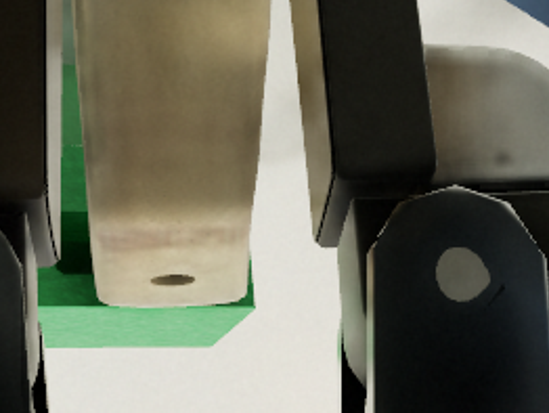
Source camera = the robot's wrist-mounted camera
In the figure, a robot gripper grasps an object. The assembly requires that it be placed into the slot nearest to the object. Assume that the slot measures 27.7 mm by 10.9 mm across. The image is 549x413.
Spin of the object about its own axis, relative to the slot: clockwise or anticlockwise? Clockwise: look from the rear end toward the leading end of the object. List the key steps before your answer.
Across its leading end, its midline runs from (121, 285) to (226, 281)
Matched to the slot, that would run from (121, 286) to (226, 280)
So it's rolled about 2° clockwise
Answer: clockwise

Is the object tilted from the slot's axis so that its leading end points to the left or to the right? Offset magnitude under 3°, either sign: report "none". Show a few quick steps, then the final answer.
Leading end at (173, 283)
50 mm back along its center line: (173, 195)
If it were straight, that would be at (262, 190)
The difference has a component of 86.4 px to the left
At about 6.64 px/mm, that's 86.4 / 6.64 = 13.0 mm
Its rear end leans asin(13.0 / 50) = 15° that way, so its leading end points to the right
Answer: right

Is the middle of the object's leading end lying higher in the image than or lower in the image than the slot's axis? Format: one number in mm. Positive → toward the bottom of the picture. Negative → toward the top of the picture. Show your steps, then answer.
Leading end at (173, 283), slot at (131, 243)
Gap along the axis ≈ 1.1 mm
Pushed straight in, it lands at (172, 285)
Its miss has a component of 39.0 px toward the bottom of the picture
Scale that way ≈ 5.79 px/mm
Offset = 39.0 / 5.79 = 6.7 mm
Answer: 6.7

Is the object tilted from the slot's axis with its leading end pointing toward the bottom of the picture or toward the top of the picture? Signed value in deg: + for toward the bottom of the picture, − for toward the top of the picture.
-1
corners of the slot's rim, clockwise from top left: (51, 210), (205, 213), (210, 275), (53, 273)
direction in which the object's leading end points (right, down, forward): [0.02, 0.51, 0.86]
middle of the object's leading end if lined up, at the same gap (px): (132, 241)
